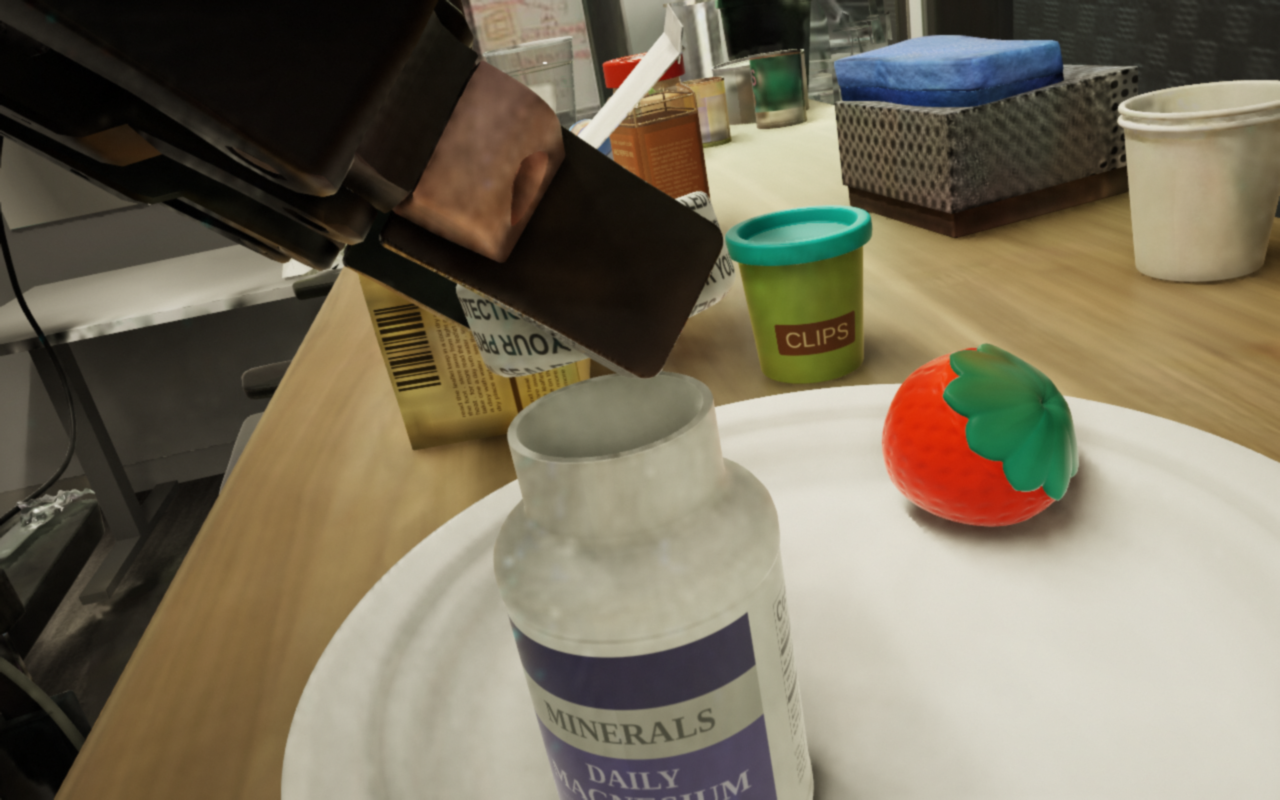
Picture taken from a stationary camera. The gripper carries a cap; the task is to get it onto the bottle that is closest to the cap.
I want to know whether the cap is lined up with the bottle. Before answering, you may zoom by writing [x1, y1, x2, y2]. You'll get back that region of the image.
[310, 60, 790, 540]
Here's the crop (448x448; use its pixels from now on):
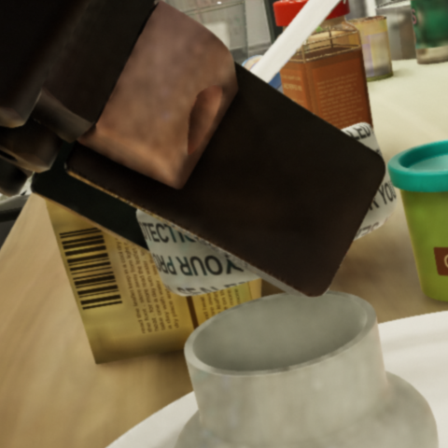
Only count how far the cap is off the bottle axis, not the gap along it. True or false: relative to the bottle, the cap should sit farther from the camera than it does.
False
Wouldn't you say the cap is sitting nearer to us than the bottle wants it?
No
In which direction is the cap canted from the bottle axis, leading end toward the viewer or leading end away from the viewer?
Toward
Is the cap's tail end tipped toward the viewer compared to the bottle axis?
No
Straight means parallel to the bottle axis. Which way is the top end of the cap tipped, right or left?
It's tipped left.
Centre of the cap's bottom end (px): (284, 253)
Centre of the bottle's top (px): (279, 328)
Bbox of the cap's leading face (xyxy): [172, 211, 399, 300]
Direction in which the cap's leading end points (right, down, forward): [0.34, 0.92, 0.19]
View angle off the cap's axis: 83°
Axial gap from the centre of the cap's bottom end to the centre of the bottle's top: 12 mm
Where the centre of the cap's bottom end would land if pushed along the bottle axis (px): (297, 319)
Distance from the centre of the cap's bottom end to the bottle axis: 4 mm
